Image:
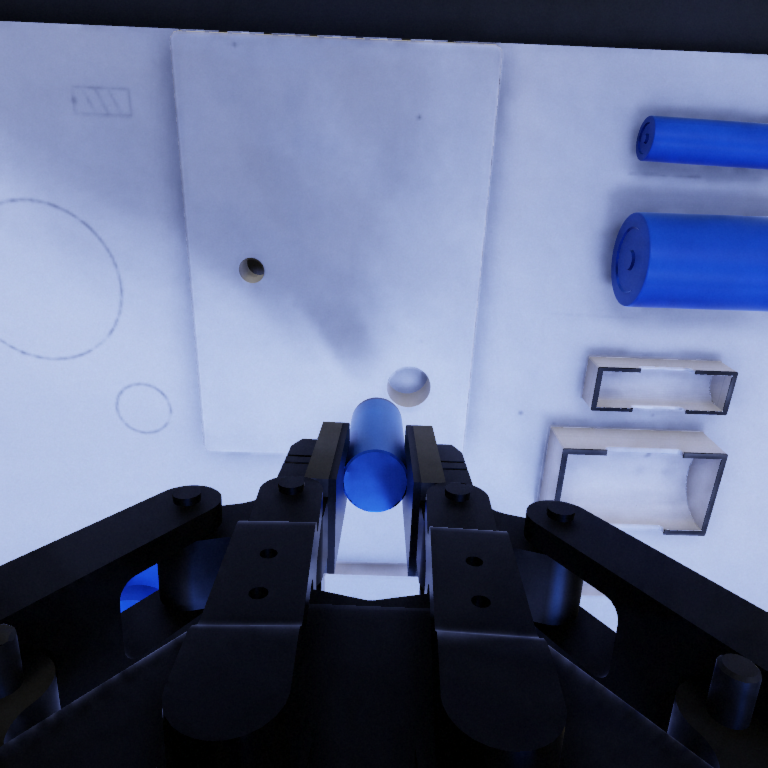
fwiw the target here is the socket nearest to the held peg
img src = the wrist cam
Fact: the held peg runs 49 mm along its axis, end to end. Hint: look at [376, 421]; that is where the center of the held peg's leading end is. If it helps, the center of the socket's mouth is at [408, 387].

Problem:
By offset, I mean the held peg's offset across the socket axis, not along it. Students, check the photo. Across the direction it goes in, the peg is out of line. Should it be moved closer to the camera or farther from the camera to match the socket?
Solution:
Farther
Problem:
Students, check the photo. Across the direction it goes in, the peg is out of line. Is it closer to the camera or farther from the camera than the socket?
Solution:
Closer
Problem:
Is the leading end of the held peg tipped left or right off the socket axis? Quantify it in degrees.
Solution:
left, 0.4°
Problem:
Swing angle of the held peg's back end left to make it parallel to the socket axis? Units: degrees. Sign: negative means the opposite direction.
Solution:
0.4
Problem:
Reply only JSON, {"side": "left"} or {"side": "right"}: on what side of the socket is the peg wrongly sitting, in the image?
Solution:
{"side": "left"}
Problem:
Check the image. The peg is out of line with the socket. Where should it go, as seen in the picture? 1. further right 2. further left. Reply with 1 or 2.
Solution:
1
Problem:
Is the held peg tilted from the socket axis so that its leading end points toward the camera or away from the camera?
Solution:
away
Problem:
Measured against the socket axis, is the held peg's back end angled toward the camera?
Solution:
yes
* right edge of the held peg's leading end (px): [402, 420]
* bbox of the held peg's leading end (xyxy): [351, 397, 401, 445]
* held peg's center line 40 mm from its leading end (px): [375, 468]
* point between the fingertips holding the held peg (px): [375, 469]
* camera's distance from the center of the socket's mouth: 23.4 cm
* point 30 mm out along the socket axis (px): [412, 420]
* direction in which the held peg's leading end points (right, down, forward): [0.00, -0.24, 0.97]
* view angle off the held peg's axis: 17.2°
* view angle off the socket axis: 22.5°
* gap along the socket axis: 44 mm
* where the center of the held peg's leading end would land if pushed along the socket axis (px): [377, 372]
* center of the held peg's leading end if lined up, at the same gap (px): [413, 438]
